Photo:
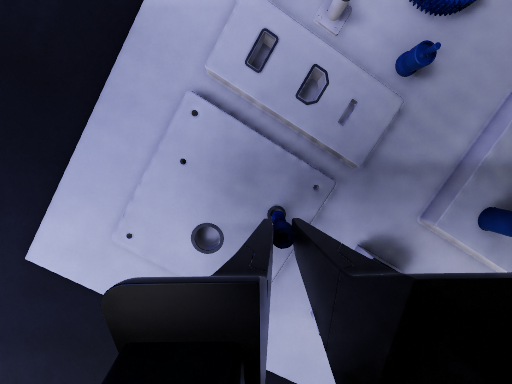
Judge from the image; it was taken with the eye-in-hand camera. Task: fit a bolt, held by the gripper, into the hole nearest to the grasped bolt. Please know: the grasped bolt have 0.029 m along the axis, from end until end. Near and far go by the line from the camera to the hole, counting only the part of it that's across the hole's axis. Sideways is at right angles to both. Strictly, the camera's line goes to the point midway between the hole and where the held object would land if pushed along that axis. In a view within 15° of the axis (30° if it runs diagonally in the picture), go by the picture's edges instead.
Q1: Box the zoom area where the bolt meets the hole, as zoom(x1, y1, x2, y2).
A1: zoom(240, 180, 340, 280)
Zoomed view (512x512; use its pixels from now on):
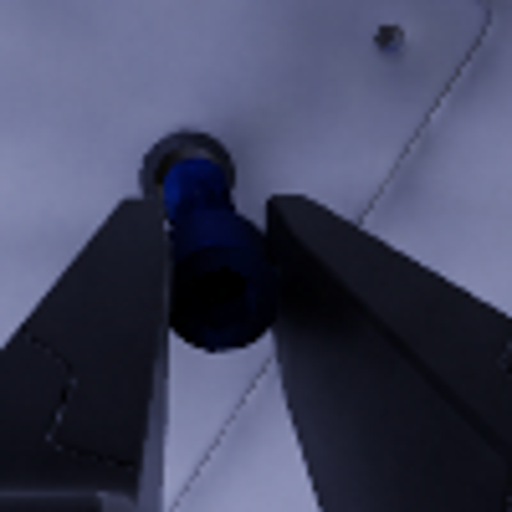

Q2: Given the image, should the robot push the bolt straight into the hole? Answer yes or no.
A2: No. Tilt the bolt's back end 6 degrees right and 5 degrees closer to the camera, pivoting on its leading end. Then push it straight in.

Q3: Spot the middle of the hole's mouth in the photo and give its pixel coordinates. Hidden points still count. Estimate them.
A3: [187, 178]

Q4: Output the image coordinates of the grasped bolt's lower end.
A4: [194, 184]

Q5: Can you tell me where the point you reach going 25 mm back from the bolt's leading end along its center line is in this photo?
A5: [217, 282]

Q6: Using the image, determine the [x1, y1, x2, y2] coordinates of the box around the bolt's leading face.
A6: [163, 154, 226, 213]

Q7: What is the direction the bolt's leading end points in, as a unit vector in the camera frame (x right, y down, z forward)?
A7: [0.01, -0.29, 0.96]

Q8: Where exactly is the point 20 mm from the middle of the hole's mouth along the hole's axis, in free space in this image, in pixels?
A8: [214, 227]

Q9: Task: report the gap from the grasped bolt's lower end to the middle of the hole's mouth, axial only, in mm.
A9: 2.9 mm

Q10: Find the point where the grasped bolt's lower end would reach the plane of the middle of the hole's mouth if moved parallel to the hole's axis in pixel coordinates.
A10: [191, 177]
